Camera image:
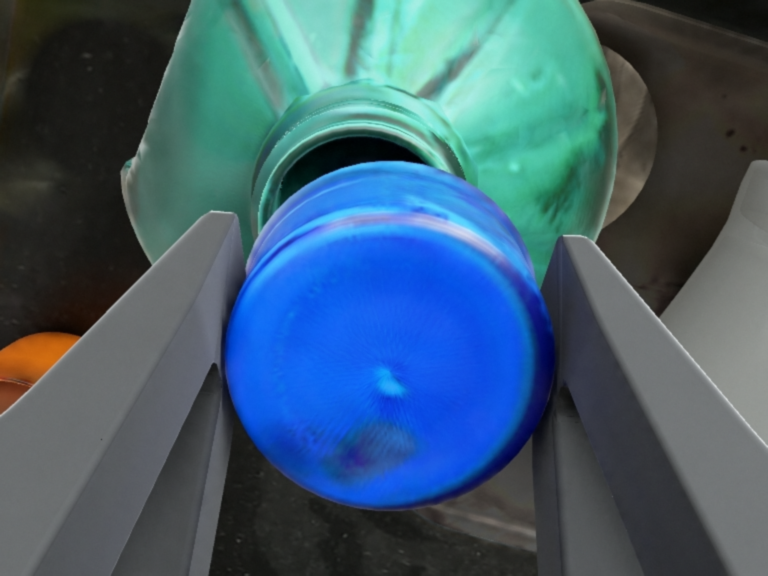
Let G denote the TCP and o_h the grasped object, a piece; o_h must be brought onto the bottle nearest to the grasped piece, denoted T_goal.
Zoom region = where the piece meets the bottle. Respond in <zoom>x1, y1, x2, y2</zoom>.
<zoom>190, 30, 630, 470</zoom>
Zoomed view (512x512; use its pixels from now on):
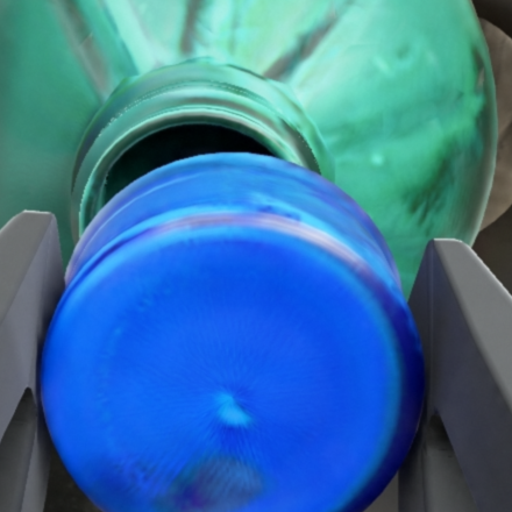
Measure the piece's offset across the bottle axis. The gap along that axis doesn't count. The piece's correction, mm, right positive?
-4 mm
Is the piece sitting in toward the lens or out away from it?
out
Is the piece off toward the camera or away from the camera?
away from the camera
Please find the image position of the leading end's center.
[231, 318]
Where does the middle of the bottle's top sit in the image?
[198, 232]
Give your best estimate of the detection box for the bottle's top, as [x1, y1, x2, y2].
[78, 110, 318, 344]
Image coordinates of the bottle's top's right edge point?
[319, 237]
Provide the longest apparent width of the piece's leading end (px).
335 px
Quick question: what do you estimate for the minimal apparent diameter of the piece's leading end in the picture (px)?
315 px
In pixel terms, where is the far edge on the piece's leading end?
[225, 467]
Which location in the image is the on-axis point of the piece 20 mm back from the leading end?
[232, 398]
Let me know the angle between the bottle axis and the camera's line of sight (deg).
14.1°
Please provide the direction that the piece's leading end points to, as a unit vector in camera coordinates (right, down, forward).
[0.00, -0.31, 0.95]
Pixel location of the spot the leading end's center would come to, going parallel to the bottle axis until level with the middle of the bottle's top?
[231, 288]
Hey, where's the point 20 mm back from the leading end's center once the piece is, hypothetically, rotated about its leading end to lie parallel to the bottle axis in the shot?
[233, 399]
